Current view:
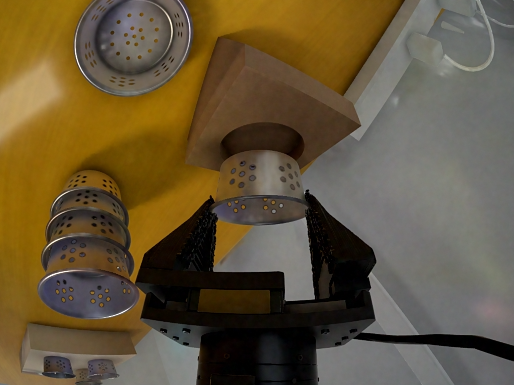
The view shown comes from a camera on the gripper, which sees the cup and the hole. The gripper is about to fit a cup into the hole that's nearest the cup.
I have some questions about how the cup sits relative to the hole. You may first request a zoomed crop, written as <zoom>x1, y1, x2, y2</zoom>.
<zoom>150, 80, 310, 240</zoom>
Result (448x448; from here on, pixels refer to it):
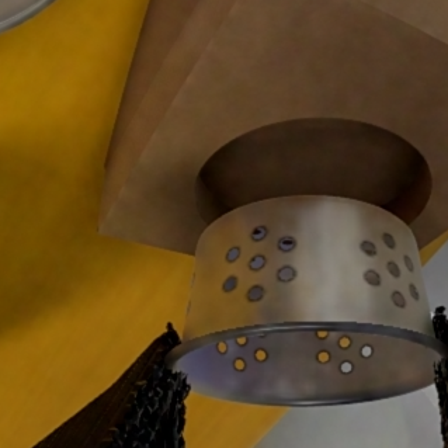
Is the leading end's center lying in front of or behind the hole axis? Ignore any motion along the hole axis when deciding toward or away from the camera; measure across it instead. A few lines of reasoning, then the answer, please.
Leading end at (306, 247), hole at (313, 197)
Gap along the axis ≈ 13.4 mm
Pushed straight in, it lands at (304, 207)
Its miss has a component of 9.1 px away from the viewer
Scale that way ≈ 2.02 px/mm
Offset = 9.1 / 2.02 = 4.5 mm
So: behind
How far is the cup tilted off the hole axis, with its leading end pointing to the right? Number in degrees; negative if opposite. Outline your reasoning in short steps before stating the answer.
Leading end at (306, 247)
30 mm back along its center line: (308, 352)
If it were straight, that would be at (312, 349)
The difference has a component of 3.7 px to the left
At about 3.92 px/mm, that's 3.7 / 3.92 = 0.9 mm
Its rear end leans asin(0.9 / 30) = 2° that way, so its leading end points to the right
So: 2
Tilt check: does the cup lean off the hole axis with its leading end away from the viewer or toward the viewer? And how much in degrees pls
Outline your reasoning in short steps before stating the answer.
If it were straight, the cup would be seen about 59° from end-on
It's seen about 64° from end-on
Its rear end leans 64 - 59 = 5° away from the viewer, so its leading end points toward the viewer
So: toward, 5 degrees
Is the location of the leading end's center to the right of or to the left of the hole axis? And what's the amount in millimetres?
left, 2.8 mm
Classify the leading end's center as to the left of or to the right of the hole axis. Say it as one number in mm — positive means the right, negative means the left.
-2.8
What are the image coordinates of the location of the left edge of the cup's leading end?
(199, 251)
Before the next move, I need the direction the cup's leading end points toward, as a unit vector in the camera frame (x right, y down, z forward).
[-0.02, -0.94, 0.35]
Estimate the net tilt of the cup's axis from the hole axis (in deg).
5 degrees
